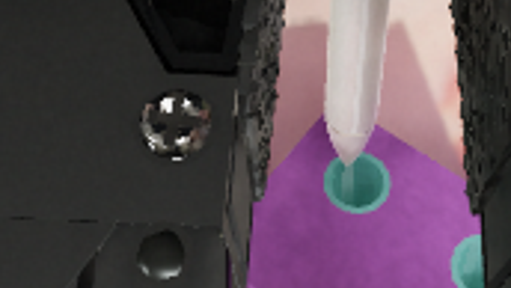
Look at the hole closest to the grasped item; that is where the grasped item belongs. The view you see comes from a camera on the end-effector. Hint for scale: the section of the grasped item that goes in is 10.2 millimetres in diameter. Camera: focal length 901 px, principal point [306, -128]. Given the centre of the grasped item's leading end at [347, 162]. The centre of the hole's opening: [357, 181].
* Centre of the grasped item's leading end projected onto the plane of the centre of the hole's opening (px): [346, 183]
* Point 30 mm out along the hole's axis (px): [362, 101]
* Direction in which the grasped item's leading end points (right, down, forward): [-0.01, 0.75, 0.66]
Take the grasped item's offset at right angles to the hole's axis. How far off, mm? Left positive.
2 mm
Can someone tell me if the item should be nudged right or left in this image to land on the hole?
It should be nudged right.
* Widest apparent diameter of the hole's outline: 55 px
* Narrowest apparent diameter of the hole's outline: 50 px
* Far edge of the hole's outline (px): [358, 156]
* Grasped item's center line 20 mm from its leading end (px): [351, 106]
